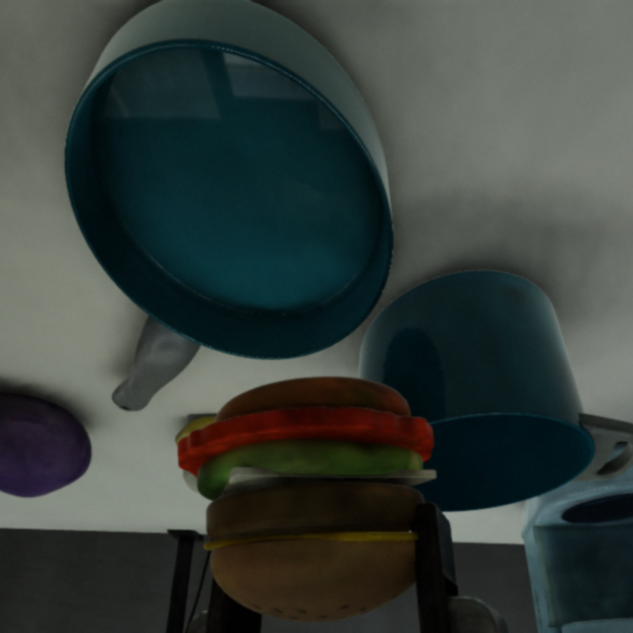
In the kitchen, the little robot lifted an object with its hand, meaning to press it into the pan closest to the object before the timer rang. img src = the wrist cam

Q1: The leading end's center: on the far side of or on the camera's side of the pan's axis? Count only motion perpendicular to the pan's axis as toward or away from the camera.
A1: far side
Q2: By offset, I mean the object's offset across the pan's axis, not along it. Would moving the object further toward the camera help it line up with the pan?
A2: Yes
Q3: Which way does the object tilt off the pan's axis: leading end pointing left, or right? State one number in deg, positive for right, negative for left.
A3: -7
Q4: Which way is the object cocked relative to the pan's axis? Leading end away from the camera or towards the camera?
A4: towards
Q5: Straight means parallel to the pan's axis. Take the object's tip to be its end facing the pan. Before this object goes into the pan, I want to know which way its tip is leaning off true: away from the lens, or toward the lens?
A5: Toward the lens
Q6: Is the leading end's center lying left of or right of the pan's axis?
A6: right
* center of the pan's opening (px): [241, 255]
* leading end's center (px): [313, 416]
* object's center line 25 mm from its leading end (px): [317, 489]
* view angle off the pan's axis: 39°
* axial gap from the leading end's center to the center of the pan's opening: 65.5 mm
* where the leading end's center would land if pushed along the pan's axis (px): [318, 272]
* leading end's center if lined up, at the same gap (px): [222, 403]
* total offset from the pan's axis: 29.6 mm
